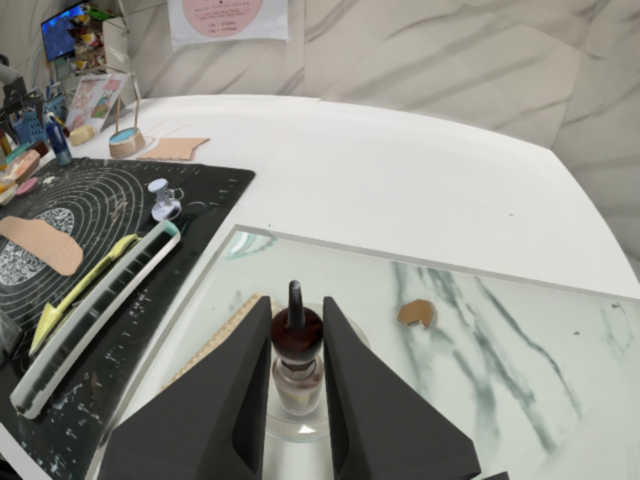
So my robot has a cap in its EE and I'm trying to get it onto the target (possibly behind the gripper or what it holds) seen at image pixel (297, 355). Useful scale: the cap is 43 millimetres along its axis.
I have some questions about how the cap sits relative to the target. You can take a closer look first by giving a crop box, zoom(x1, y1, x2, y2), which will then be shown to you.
zoom(240, 270, 380, 410)
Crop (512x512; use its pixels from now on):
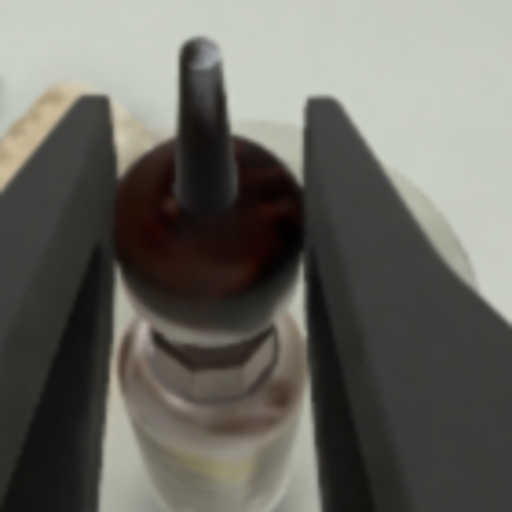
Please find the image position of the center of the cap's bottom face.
(210, 268)
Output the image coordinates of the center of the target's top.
(210, 313)
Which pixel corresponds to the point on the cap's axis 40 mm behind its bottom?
(200, 68)
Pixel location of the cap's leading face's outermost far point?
(205, 190)
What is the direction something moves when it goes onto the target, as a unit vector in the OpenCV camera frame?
[-0.04, 0.71, 0.70]
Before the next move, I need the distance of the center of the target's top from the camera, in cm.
13.3 cm
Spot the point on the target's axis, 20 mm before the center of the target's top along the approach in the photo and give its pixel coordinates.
(205, 240)
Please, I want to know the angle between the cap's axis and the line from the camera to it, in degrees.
24.5 degrees
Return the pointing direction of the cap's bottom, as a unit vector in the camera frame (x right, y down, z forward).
[-0.04, 0.70, 0.71]
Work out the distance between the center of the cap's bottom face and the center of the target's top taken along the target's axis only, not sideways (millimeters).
9.8 mm
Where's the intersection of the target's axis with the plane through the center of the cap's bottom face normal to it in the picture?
(208, 280)
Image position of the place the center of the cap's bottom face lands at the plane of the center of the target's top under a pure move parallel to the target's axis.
(212, 302)
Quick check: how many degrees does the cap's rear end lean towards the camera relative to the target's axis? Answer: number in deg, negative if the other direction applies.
1.0
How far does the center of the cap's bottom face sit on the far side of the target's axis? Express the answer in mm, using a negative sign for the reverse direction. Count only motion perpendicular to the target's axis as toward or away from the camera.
1.5
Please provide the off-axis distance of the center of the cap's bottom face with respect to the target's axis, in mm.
1.6 mm
